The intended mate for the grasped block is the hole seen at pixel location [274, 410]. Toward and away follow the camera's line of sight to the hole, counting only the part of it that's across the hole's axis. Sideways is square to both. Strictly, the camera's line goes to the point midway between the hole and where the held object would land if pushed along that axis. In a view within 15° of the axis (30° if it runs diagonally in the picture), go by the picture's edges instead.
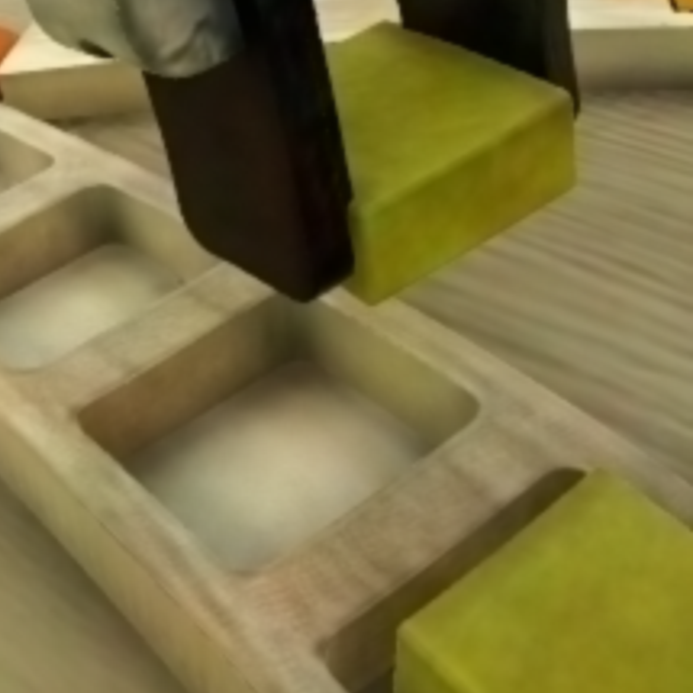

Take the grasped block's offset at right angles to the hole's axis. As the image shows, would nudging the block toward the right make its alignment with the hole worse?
Yes
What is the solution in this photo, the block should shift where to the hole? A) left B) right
A
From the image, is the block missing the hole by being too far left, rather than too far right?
No
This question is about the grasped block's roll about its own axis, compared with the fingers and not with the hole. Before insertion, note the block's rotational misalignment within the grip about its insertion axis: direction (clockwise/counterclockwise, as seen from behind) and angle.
Clockwise, 7°
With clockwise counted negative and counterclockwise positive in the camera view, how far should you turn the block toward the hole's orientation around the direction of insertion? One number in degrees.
+6°
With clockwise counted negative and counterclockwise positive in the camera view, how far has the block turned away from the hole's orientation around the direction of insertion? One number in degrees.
-6°
